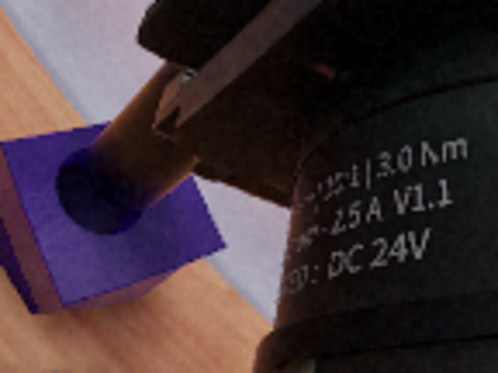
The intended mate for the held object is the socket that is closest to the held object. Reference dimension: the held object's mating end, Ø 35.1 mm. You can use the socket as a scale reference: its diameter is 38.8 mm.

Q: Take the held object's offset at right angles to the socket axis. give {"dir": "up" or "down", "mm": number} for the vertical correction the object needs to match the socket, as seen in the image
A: {"dir": "down", "mm": 7.5}
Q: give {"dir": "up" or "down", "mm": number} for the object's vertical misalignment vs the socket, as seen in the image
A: {"dir": "up", "mm": 7.5}
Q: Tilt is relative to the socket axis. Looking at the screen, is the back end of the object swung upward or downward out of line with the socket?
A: upward
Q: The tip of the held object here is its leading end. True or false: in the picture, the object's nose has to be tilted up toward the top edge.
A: True
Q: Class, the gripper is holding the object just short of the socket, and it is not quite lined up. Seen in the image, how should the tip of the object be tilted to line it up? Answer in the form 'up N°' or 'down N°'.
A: up 8.6°
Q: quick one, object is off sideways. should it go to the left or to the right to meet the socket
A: to the left
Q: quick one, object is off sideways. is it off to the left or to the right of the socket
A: to the right
